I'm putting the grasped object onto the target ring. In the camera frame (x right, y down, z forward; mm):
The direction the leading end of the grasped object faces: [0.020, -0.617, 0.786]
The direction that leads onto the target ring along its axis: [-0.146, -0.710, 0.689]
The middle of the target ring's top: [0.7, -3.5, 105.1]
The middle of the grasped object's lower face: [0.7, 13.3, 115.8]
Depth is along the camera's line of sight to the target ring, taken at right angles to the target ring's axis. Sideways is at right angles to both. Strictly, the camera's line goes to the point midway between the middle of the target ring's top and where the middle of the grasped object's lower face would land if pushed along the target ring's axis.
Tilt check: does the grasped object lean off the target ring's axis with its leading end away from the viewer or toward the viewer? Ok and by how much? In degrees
away, 9°
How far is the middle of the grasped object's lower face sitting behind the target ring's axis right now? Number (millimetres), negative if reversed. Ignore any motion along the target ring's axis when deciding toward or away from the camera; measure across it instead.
19.0
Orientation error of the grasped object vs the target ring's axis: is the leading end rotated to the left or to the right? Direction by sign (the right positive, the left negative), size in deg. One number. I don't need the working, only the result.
8
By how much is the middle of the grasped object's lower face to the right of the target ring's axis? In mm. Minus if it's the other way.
-3.3
